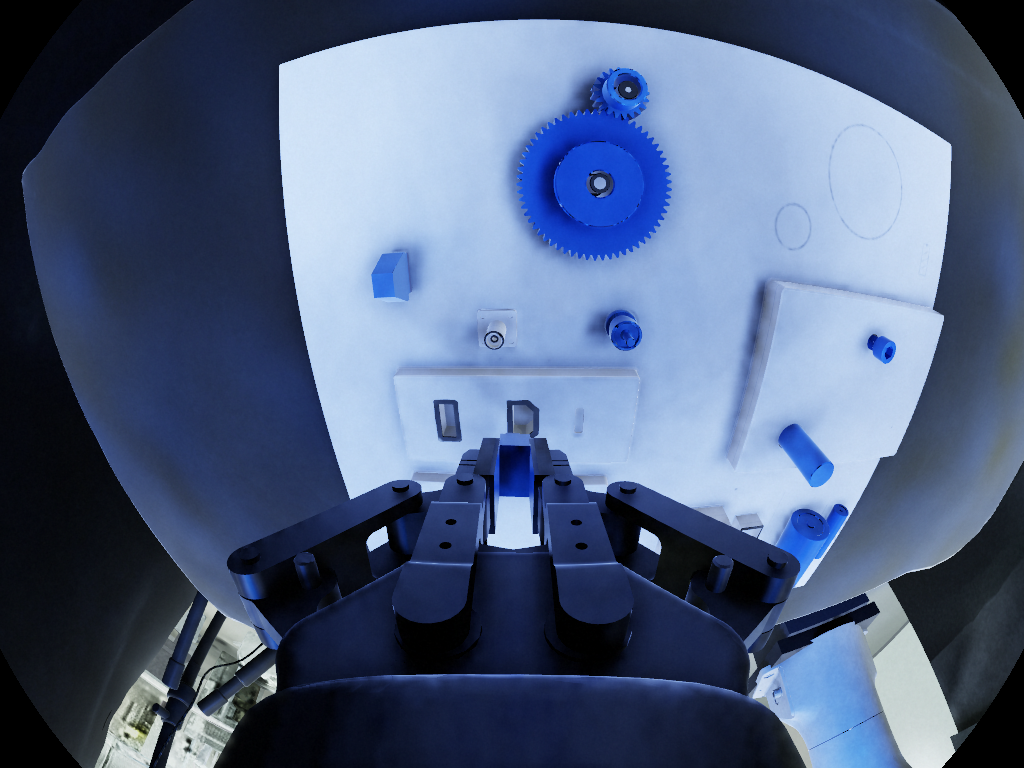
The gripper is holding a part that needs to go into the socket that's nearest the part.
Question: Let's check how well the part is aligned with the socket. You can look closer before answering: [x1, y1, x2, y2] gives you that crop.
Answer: [430, 340, 610, 520]
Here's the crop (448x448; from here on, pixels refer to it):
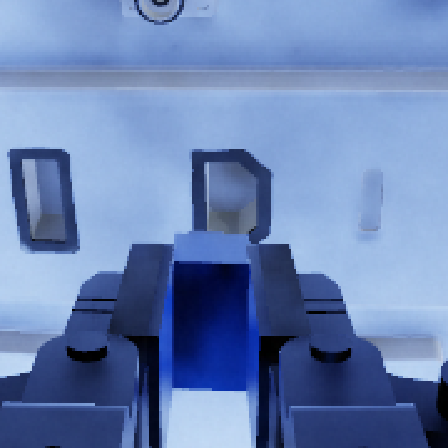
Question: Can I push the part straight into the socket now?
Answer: Not yet. Swing the part's tail end 20° away from the viewer, pivoting on its leading end. Move the part 3.0 mm to the right and 2.9 mm toward the viewer. Then guide it straight in.
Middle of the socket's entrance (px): (230, 204)
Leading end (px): (209, 276)
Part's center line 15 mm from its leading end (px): (209, 303)
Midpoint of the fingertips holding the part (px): (209, 317)
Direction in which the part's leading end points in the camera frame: [0.00, -0.13, 0.99]
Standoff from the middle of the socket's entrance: 19.9 mm
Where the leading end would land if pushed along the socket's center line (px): (214, 215)
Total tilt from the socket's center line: 20°
